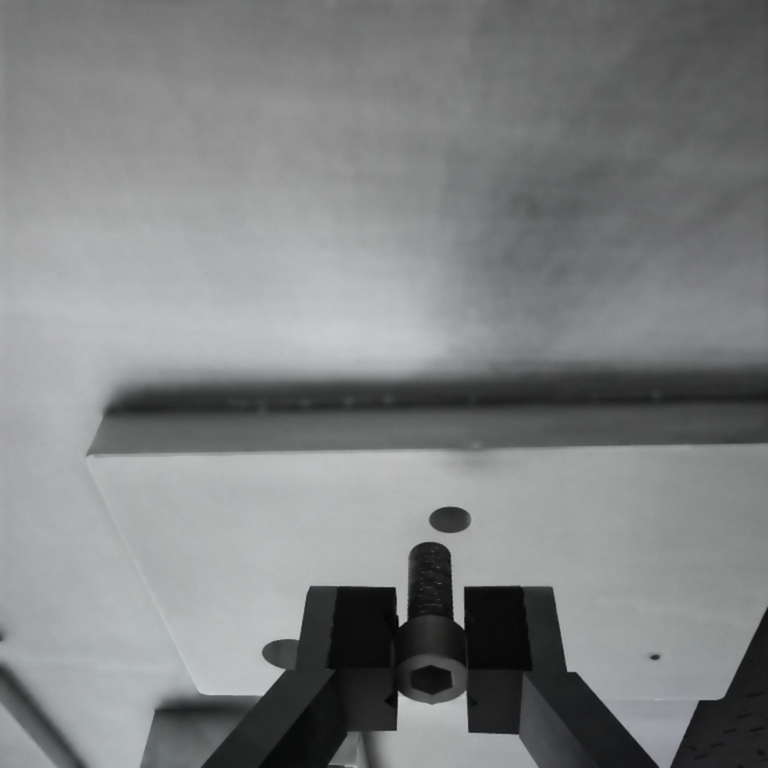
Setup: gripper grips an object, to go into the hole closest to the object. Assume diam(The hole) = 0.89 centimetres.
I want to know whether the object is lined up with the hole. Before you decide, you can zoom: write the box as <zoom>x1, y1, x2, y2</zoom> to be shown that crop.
<zoom>210, 358, 620, 768</zoom>
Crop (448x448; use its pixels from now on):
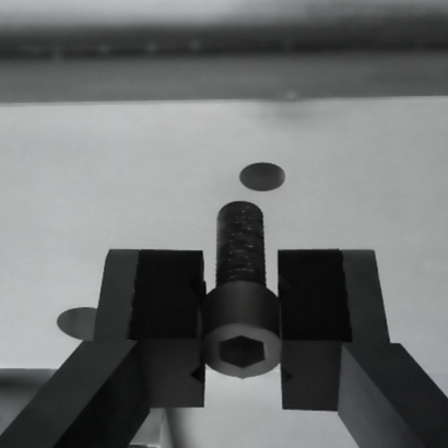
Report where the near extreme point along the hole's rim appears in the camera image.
(262, 162)
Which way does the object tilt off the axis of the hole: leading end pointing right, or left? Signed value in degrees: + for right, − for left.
-1
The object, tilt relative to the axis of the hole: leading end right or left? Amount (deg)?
left, 1 deg
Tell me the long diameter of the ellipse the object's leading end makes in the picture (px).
47 px
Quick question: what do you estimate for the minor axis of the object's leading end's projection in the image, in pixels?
34 px
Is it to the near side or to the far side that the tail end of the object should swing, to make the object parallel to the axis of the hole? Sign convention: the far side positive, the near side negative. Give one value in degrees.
10
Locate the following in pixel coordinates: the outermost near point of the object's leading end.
(239, 198)
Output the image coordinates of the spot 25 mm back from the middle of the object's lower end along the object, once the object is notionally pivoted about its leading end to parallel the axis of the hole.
(239, 350)
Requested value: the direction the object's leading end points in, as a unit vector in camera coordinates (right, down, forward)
[0.04, -0.52, 0.85]
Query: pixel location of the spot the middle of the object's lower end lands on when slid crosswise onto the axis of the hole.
(264, 244)
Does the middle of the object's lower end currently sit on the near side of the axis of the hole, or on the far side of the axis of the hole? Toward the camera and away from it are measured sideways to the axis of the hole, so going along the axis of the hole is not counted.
near side
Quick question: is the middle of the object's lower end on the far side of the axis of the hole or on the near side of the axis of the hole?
near side
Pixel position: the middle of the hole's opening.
(262, 177)
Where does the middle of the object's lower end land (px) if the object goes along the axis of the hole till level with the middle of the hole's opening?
(240, 148)
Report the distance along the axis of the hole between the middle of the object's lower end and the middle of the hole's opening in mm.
15.5 mm
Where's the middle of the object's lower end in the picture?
(239, 215)
